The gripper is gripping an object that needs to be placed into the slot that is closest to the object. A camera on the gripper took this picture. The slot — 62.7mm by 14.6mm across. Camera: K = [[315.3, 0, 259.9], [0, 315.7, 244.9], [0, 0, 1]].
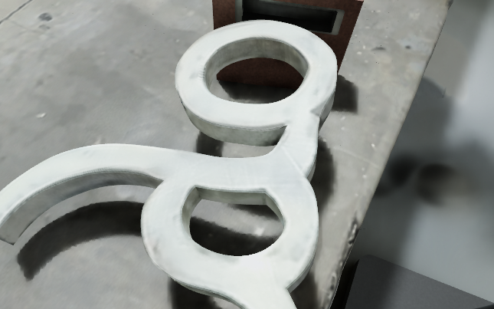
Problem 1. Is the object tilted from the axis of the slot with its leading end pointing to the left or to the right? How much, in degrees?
0 degrees
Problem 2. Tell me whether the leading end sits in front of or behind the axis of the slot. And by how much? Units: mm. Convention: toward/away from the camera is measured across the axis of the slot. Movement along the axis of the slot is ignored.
Behind, 4.2 mm
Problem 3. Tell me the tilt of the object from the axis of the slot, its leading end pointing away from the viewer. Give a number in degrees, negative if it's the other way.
-1
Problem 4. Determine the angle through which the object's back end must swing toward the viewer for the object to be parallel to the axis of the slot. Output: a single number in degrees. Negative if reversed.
1
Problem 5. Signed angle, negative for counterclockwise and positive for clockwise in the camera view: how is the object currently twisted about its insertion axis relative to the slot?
-10°
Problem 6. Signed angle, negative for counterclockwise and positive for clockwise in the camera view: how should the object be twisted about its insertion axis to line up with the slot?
10°
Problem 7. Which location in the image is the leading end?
(256, 29)
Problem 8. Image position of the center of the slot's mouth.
(288, 16)
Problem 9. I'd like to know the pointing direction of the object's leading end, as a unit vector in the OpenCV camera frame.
[0.07, -0.93, 0.36]
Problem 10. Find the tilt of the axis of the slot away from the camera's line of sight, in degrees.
32 degrees
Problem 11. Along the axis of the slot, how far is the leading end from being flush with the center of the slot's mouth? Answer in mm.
10.1 mm
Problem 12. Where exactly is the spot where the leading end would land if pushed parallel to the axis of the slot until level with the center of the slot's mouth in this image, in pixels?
(257, 19)
